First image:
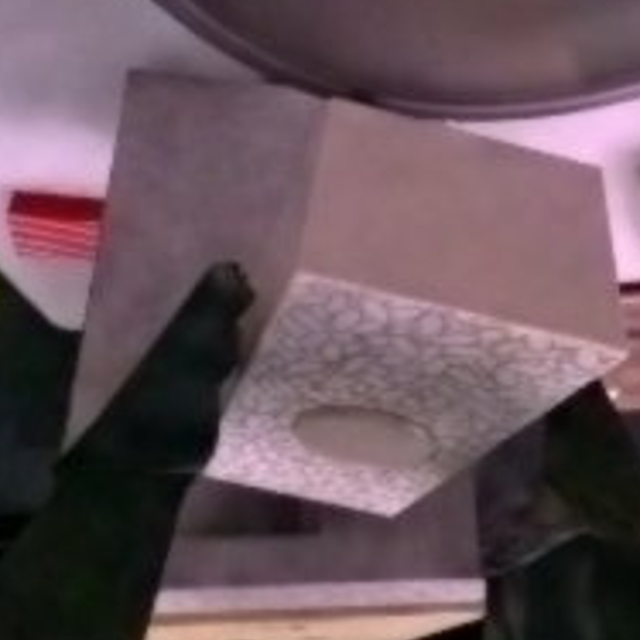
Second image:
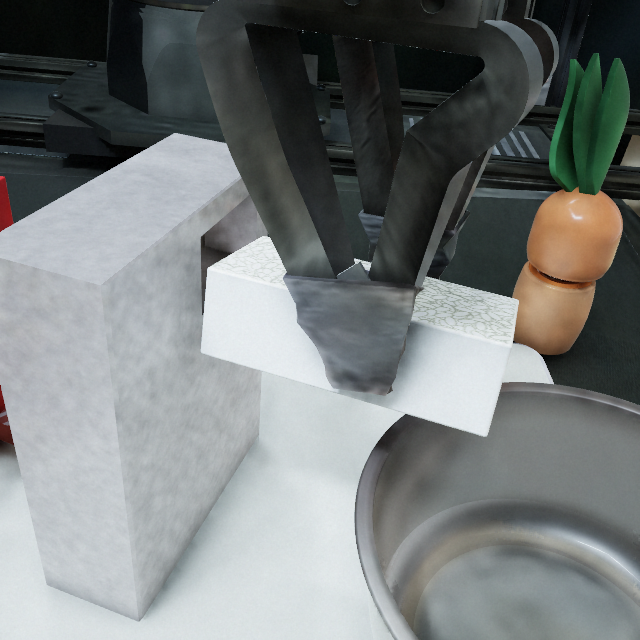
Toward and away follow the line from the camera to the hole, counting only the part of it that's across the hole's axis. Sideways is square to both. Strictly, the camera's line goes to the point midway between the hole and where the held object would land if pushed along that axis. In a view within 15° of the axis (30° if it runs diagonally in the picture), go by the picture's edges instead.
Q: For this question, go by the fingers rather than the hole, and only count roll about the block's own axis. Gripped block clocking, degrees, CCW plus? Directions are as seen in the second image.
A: -3°
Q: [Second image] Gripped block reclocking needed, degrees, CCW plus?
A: +3°
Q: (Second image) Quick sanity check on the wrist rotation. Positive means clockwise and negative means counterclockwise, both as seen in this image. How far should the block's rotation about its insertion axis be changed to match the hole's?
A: -11°
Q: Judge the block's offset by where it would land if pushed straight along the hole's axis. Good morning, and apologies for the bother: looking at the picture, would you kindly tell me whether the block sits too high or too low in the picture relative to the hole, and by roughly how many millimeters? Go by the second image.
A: Too low, by 11 mm
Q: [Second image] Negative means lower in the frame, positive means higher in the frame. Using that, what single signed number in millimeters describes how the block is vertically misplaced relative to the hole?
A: -11 mm
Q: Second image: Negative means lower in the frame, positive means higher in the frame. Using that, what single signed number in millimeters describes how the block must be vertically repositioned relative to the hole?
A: +11 mm
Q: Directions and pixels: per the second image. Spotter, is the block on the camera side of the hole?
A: Yes
